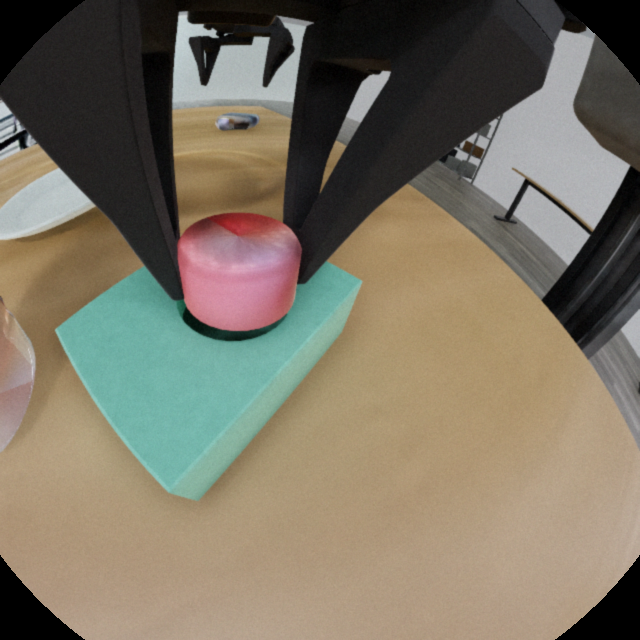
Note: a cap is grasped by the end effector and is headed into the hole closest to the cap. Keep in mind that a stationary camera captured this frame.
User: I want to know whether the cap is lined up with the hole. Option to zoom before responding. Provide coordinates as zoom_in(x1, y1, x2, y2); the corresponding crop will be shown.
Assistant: zoom_in(160, 180, 360, 380)
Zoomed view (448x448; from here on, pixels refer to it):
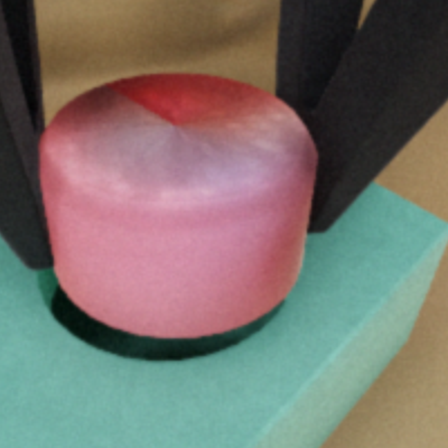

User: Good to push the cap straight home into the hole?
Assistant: Not yet. Tilt the cap's upper end 4 degrees towards the camera, pivoting on its lower end. Move the cap 1.6 mm left. Then guide it straight in.

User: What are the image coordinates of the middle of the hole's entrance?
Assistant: (164, 253)

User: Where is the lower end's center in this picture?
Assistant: (176, 243)

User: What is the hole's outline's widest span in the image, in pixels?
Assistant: 259 px

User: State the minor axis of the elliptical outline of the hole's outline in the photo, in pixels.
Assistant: 186 px

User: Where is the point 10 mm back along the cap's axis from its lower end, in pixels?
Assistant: (176, 177)

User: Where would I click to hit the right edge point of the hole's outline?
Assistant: (295, 248)

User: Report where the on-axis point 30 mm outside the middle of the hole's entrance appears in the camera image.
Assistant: (163, 35)

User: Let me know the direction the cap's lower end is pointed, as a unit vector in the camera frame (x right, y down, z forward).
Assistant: [-0.18, 0.69, 0.70]

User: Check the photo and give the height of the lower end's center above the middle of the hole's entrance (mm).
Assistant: 1.3 mm

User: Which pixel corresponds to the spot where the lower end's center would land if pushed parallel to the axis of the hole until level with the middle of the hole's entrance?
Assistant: (177, 250)

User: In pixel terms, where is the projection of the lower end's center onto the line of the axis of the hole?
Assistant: (164, 246)

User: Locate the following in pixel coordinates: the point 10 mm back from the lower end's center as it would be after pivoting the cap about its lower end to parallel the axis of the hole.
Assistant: (176, 181)
